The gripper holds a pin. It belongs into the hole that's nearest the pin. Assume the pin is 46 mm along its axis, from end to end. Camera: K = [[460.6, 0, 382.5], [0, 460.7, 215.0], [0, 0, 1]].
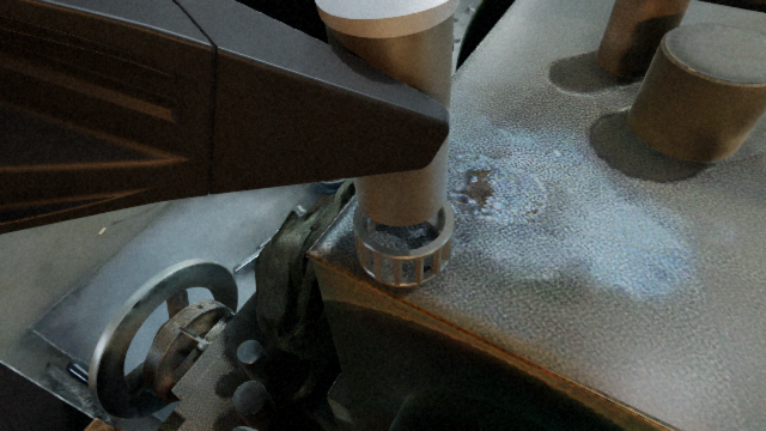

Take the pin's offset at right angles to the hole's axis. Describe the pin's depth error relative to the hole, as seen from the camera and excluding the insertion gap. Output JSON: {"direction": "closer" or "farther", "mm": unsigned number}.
{"direction": "closer", "mm": 2}
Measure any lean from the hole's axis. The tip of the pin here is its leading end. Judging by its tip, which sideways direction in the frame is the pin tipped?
Right
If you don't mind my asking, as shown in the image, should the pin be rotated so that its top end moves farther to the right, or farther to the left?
Its top end should move 2° farther to the right.
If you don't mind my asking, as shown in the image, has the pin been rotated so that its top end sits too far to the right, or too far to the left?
Its top end sits 2° too far to the left.
